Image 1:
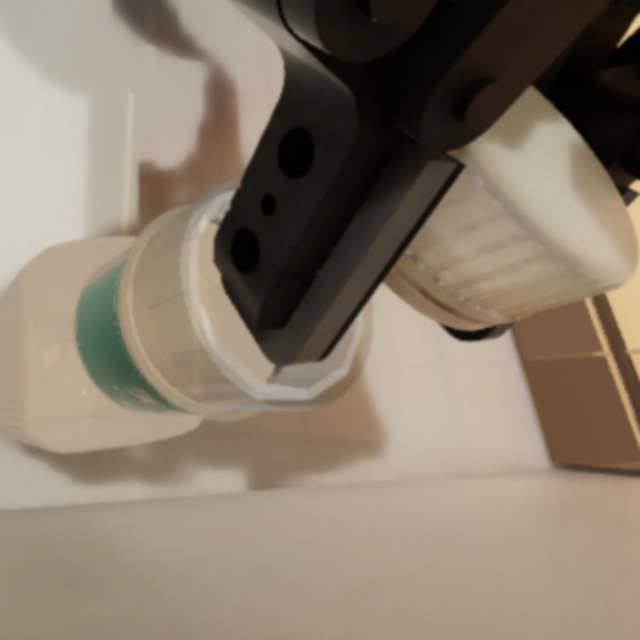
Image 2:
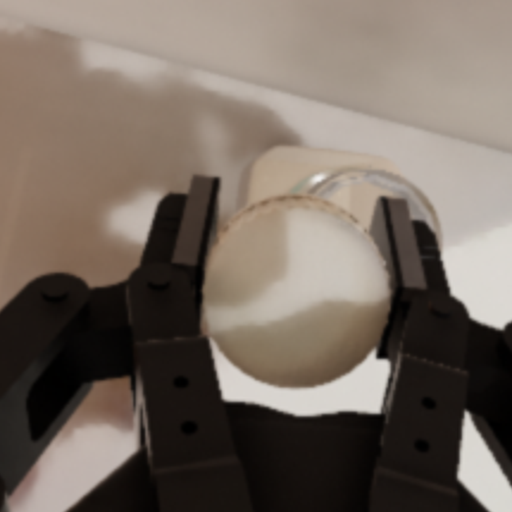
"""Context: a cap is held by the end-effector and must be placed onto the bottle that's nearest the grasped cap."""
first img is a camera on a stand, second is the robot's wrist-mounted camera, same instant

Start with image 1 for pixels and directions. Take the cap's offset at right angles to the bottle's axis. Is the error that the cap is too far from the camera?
Yes
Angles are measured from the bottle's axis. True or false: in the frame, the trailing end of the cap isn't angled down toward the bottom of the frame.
True
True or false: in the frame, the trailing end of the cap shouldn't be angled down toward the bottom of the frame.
False
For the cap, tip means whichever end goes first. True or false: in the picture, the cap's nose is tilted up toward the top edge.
False
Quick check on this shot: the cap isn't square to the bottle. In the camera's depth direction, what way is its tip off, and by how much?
Toward the camera, 4°
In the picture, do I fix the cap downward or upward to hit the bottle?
Fix it downward in the picture.
